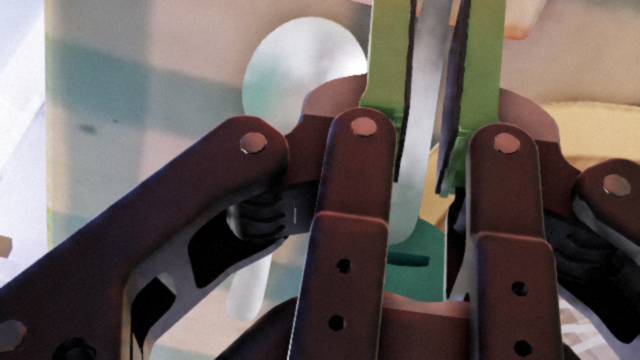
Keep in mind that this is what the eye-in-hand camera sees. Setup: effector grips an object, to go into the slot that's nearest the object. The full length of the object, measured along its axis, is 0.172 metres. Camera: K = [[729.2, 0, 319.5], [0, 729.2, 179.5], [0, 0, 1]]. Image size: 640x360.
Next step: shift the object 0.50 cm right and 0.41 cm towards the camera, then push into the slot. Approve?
No. Tilt the object's rear end 4.7° away from the camera, pivoting on its leading end. Then make that move, and guide it straight in.
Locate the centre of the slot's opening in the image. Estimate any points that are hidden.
(398, 259)
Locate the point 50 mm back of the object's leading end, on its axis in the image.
(408, 134)
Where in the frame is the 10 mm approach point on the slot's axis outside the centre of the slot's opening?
(403, 238)
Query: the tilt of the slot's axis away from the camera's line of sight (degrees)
38.9°
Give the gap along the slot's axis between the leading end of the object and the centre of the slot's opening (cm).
0.11 cm
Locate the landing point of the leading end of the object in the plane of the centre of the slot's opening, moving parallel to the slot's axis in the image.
(385, 245)
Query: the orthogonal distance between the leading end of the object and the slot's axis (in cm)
0.64 cm
